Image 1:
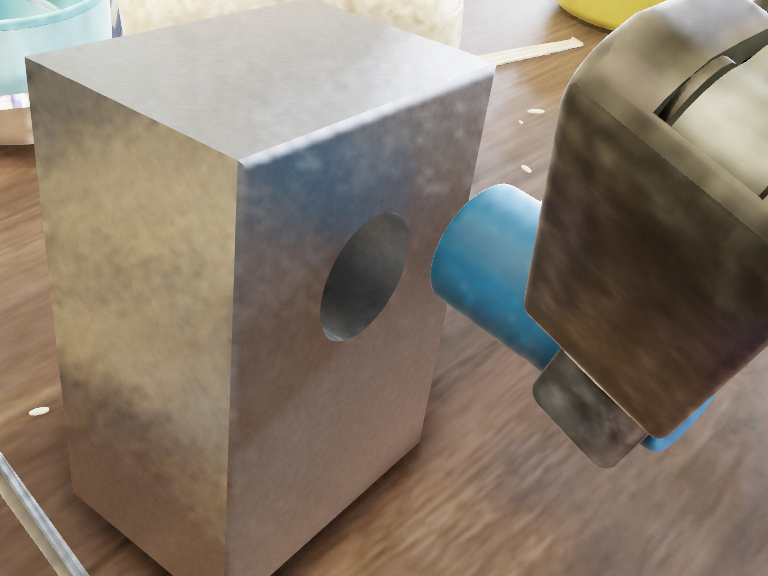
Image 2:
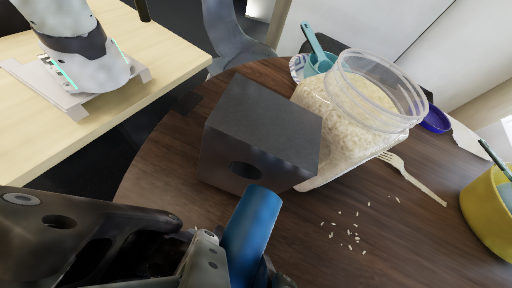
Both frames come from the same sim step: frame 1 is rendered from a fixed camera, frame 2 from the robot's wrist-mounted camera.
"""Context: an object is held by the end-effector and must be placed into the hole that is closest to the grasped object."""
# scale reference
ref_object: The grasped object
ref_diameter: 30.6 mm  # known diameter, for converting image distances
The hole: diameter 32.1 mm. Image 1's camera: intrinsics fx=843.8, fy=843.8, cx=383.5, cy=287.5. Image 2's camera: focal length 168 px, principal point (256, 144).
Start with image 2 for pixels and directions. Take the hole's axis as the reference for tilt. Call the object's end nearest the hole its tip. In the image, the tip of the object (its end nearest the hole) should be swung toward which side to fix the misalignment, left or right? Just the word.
left

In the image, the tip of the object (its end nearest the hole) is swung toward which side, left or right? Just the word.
right

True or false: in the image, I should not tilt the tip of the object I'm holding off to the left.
False

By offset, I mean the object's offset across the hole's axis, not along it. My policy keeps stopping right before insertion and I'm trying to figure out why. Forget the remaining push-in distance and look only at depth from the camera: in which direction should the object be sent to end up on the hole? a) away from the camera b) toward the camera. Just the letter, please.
a

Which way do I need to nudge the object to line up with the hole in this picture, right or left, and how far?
Left, 21.3 mm
